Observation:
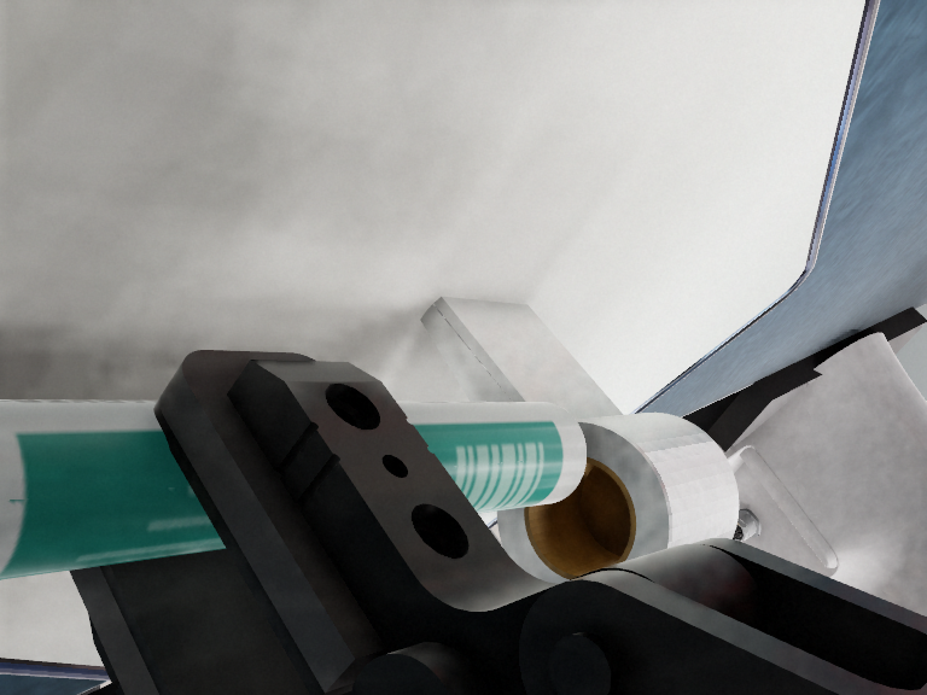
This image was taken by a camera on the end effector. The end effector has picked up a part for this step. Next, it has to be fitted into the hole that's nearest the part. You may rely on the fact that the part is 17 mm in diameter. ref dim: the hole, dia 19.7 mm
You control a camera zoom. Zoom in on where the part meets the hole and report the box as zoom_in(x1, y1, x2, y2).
zoom_in(350, 260, 760, 670)
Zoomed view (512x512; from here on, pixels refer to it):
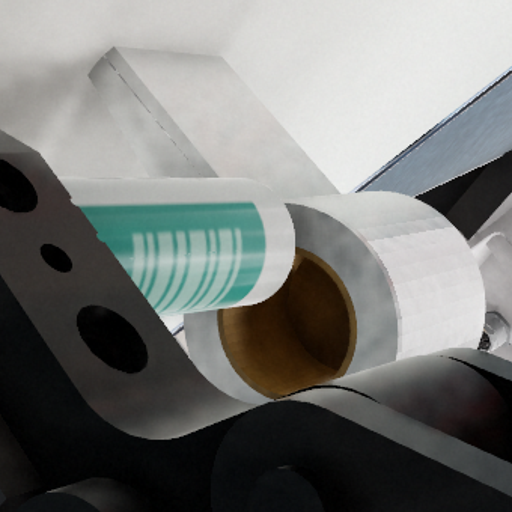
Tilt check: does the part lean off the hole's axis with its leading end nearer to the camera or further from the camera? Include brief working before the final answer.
If it were straight, the part would be seen about 30° from end-on
It's seen about 33° from end-on
Its tail end leans 33 - 30 = 3° further from the camera, so its leading end points nearer to the camera
=> Nearer
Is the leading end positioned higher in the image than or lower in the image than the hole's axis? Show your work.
Leading end at (242, 241), hole at (284, 323)
Gap along the axis ≈ 8.0 mm
Pushed straight in, it lands at (271, 236)
Its miss has a component of 87.6 px toward the top of the picture
Scale that way ≈ 7.28 px/mm
Offset = 87.6 / 7.28 = 12.0 mm
=> Higher
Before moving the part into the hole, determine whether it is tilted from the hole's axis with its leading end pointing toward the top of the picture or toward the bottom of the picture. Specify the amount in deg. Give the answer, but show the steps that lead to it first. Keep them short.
Leading end at (242, 241)
20 mm back along its center line: (151, 247)
If it were straight, that would be at (160, 253)
The difference has a component of 7.7 px toward the top of the picture
At about 8.28 px/mm, that's 7.7 / 8.28 = 0.9 mm
Its tail end leans asin(0.9 / 20) = 3° that way, so its leading end points toward the bottom of the picture
=> Down, 3°
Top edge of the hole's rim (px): (269, 253)
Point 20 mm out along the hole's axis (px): (209, 343)
